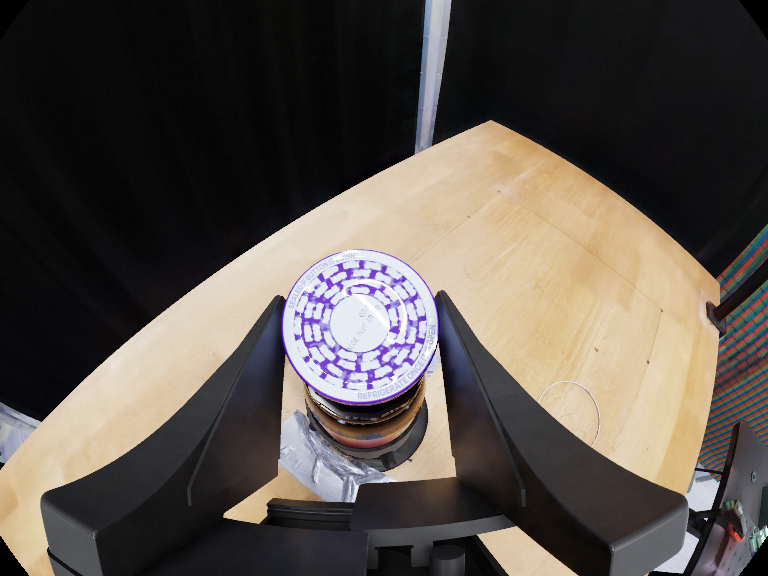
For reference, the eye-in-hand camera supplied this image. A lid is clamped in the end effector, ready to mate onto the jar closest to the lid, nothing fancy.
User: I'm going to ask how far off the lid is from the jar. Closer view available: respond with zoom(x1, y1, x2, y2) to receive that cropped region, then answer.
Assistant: zoom(200, 200, 500, 500)
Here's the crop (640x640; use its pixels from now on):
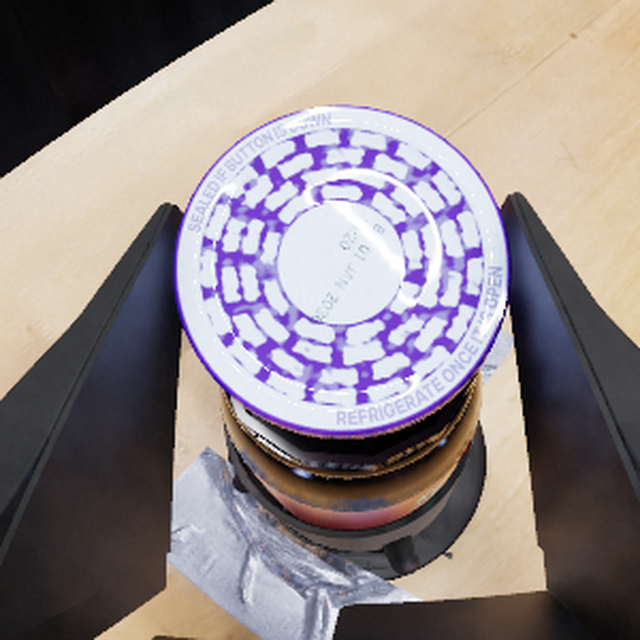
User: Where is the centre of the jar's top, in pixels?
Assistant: (346, 333)
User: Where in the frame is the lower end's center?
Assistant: (342, 269)
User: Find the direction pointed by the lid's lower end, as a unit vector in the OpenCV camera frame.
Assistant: [-0.04, 0.32, 0.95]
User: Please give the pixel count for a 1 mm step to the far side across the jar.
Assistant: 4.2
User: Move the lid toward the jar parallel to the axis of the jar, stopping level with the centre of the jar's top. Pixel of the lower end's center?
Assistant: (345, 310)
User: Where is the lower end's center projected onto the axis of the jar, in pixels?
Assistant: (343, 294)
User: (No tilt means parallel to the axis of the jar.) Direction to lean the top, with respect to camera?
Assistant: Away from the camera.
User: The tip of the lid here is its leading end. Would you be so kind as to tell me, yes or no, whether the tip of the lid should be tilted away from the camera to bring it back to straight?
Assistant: No
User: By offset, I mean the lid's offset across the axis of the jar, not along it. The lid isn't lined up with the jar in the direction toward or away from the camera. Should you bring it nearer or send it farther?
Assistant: Nearer
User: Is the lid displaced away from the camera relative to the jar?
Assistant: Yes
